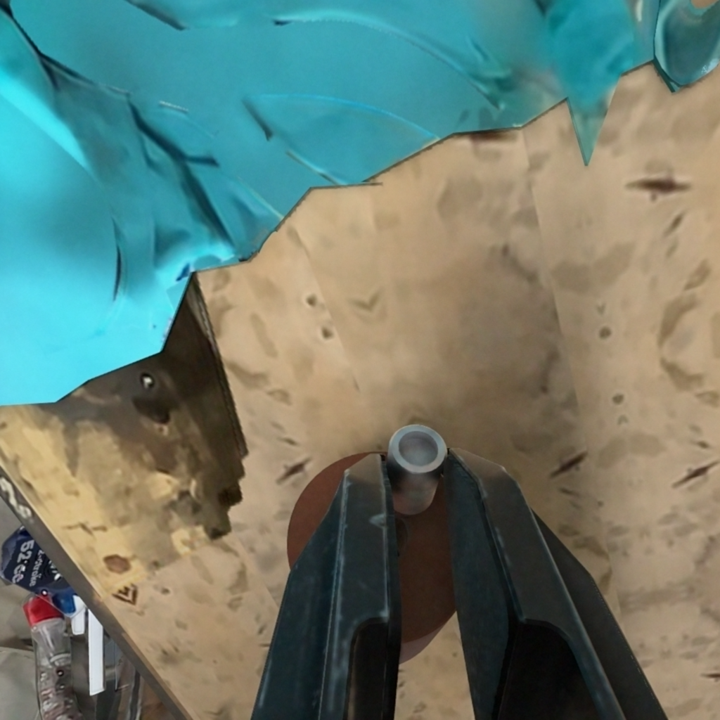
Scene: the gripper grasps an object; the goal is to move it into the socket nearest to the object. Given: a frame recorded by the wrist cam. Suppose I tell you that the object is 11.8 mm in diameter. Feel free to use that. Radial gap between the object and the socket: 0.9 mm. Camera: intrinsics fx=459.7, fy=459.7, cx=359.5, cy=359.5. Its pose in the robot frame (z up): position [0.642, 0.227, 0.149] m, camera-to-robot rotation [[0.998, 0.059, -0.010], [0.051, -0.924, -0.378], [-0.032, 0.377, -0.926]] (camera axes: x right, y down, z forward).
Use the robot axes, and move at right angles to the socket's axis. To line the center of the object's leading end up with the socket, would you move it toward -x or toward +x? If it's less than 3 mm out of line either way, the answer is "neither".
-x
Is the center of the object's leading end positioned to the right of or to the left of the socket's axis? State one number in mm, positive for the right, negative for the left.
4.0
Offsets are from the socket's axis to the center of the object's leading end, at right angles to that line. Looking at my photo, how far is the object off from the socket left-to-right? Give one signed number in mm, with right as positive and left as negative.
+4.0 mm
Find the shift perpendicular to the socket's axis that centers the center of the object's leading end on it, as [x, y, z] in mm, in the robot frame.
[-4.7, -1.3, 2.5]
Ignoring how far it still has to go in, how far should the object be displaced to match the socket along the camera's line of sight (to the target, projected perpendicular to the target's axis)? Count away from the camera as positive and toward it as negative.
-3.8 mm
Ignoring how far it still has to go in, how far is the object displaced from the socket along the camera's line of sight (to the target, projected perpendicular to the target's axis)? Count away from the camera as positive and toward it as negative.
+3.8 mm
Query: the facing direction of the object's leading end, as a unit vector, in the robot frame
[0.00, -0.89, -0.45]
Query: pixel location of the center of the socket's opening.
[381, 534]
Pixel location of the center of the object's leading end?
[401, 517]
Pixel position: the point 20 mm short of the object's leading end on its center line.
[410, 482]
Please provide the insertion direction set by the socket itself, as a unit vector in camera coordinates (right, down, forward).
[-0.03, 0.65, 0.76]
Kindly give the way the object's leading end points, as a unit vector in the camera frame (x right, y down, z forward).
[-0.03, 0.66, 0.75]
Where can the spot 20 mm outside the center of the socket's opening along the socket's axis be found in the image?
[387, 503]
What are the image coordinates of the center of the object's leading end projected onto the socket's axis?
[383, 527]
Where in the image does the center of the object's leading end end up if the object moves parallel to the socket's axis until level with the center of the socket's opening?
[399, 524]
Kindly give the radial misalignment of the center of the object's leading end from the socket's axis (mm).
5.5
